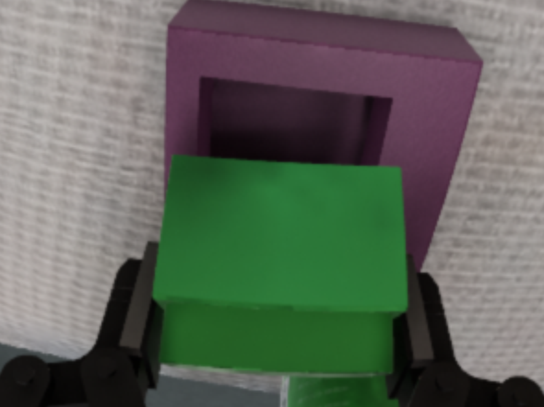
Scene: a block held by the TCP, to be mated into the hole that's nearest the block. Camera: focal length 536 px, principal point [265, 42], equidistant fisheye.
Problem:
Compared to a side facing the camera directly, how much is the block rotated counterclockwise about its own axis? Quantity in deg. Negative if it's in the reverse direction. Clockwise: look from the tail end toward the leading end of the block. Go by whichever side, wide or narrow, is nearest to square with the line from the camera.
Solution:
-2

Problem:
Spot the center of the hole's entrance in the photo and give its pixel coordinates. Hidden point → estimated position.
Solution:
[286, 166]

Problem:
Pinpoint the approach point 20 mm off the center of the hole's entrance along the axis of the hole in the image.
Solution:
[283, 201]

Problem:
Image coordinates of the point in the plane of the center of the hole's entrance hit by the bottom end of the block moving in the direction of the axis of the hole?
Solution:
[284, 165]

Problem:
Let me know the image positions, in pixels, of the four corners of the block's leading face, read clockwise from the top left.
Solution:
[172, 154], [401, 166], [361, 232], [192, 223]

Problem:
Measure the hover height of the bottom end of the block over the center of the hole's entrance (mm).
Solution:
21 mm

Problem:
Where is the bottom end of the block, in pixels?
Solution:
[281, 201]

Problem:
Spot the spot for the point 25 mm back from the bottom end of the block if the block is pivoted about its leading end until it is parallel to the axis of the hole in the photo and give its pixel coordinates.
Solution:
[277, 255]

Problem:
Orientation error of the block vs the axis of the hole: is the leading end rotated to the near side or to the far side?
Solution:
Near side

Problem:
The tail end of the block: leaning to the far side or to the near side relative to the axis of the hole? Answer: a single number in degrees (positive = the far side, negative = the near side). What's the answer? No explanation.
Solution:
32

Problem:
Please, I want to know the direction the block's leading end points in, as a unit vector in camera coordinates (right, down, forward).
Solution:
[0.06, -0.79, 0.61]
